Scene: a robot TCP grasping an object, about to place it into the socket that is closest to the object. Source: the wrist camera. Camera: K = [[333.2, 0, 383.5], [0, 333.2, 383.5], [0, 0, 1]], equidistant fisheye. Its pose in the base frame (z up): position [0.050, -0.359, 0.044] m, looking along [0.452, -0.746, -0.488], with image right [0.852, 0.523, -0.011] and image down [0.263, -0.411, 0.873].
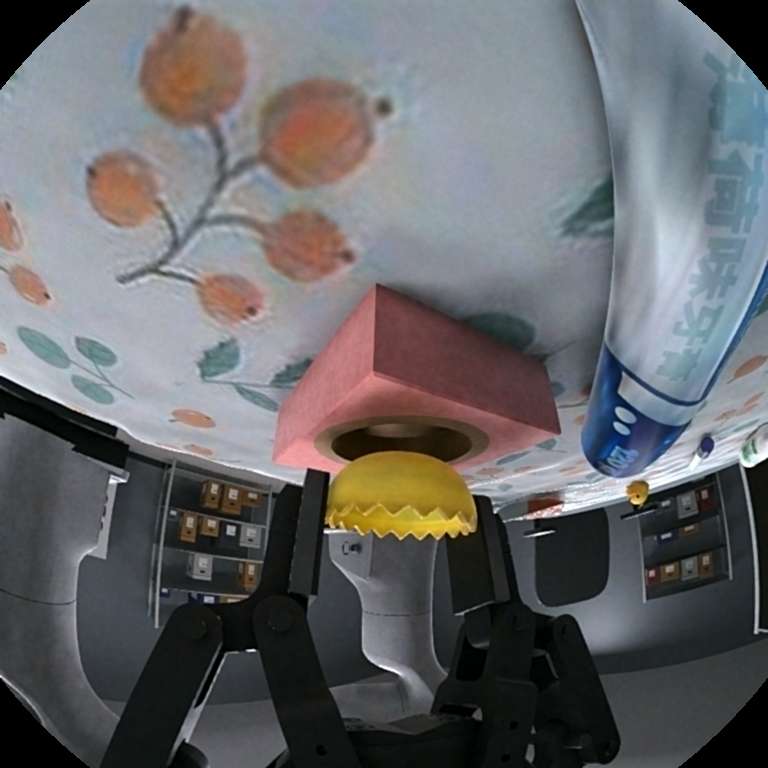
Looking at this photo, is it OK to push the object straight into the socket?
Not yet. Tilt the object's tail end 3.9° right and 4.3° away from the camera, pivoting on its leading end. Then slide it straight in.
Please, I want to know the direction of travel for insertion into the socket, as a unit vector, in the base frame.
[0.00, 0.00, -1.00]
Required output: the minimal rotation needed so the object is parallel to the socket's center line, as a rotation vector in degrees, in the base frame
[1, 6, 0]
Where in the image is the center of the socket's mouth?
[401, 450]
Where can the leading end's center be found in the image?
[402, 464]
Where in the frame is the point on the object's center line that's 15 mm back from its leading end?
[399, 509]
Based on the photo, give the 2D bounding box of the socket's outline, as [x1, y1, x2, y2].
[331, 423, 471, 468]
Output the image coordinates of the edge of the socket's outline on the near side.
[401, 423]
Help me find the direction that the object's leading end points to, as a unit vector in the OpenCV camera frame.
[0.08, -0.83, 0.55]
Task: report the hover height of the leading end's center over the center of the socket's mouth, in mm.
4.8 mm
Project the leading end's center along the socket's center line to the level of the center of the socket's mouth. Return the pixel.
[401, 450]
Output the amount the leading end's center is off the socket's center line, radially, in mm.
0.3 mm
